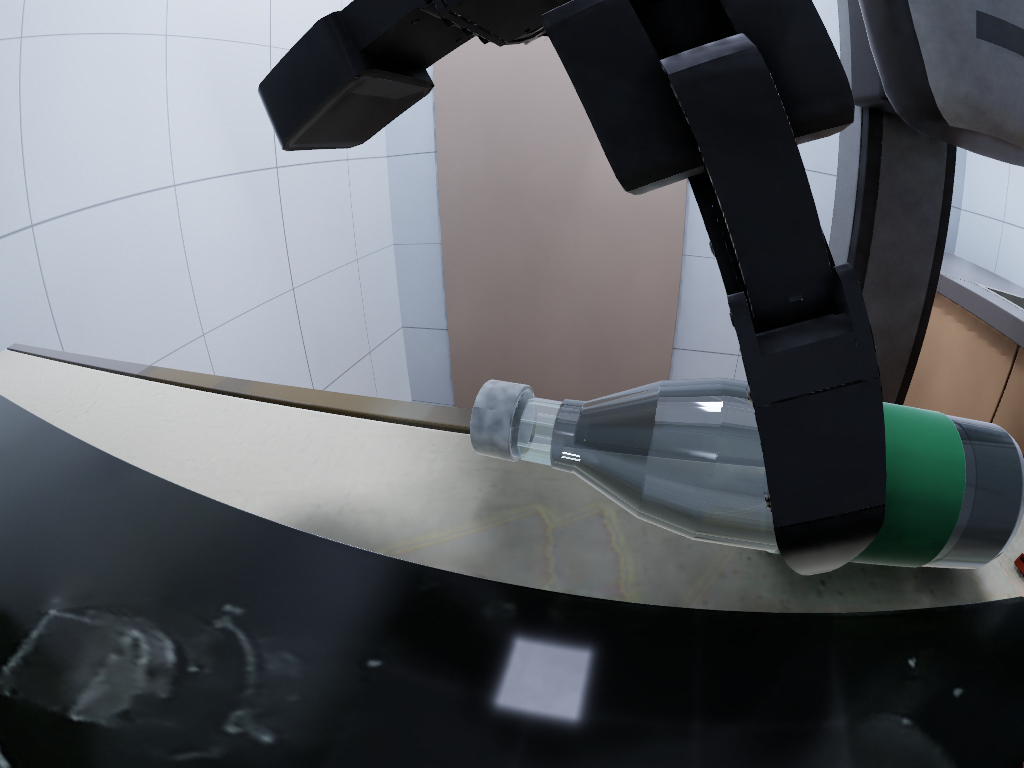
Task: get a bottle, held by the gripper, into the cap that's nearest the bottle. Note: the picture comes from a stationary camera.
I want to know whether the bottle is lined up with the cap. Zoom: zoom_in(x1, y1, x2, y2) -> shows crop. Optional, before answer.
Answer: zoom_in(460, 270, 760, 570)
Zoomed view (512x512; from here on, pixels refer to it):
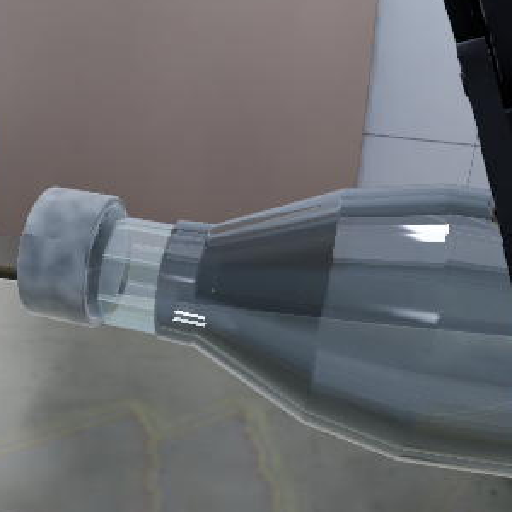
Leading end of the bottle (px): (116, 269)
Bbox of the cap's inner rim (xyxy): [86, 205, 125, 319]
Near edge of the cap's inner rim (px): (89, 258)
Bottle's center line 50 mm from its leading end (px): (350, 310)
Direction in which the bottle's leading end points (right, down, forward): [-0.93, -0.14, 0.33]
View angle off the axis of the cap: 73°
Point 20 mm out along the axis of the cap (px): (196, 278)
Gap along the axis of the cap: 3 mm
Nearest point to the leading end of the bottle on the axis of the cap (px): (119, 264)
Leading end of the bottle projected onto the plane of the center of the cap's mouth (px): (104, 267)
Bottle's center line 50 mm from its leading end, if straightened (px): (350, 311)

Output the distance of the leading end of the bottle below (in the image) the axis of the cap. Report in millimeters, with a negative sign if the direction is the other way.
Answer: 1

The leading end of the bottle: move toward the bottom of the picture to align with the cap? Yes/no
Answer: No
